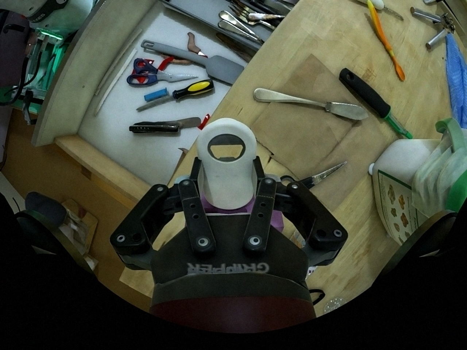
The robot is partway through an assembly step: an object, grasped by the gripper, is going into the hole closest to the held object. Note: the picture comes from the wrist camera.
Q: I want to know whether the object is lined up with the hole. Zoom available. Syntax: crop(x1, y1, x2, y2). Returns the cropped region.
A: crop(180, 90, 350, 260)
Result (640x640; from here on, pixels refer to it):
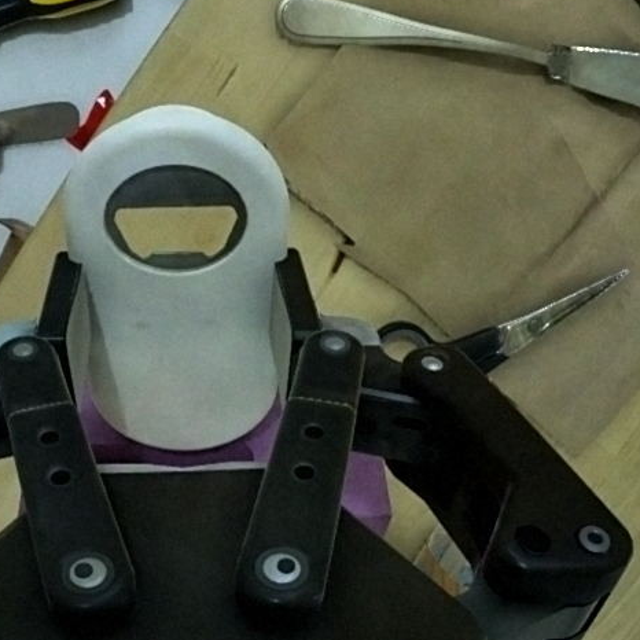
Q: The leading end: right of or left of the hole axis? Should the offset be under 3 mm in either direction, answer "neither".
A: Right
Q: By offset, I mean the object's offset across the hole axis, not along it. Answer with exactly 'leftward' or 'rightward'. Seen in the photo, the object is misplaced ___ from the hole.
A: rightward
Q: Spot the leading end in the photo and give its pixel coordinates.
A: (186, 444)
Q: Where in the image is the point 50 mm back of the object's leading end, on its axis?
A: (180, 315)
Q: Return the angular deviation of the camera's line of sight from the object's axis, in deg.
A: 39°
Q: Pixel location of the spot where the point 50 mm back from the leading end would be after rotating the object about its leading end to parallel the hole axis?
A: (179, 326)
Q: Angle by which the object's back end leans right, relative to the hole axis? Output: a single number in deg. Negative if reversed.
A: 0
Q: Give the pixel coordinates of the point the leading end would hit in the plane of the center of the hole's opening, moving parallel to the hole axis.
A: (186, 444)
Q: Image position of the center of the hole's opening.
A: (162, 460)
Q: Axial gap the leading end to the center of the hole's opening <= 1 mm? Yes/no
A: Yes
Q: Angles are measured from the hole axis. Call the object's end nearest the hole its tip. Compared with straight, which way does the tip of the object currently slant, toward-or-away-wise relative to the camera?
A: Toward the camera
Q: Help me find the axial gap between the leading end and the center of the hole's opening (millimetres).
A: 0 mm
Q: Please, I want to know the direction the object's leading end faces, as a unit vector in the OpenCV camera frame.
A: [0.02, 0.74, 0.67]
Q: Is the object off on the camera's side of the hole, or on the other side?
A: the other side
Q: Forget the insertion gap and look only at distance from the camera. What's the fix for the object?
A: Move it toward the camera.
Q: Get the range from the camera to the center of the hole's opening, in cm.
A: 22.3 cm
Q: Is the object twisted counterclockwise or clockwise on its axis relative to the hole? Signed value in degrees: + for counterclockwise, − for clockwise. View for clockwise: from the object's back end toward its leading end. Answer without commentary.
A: 0
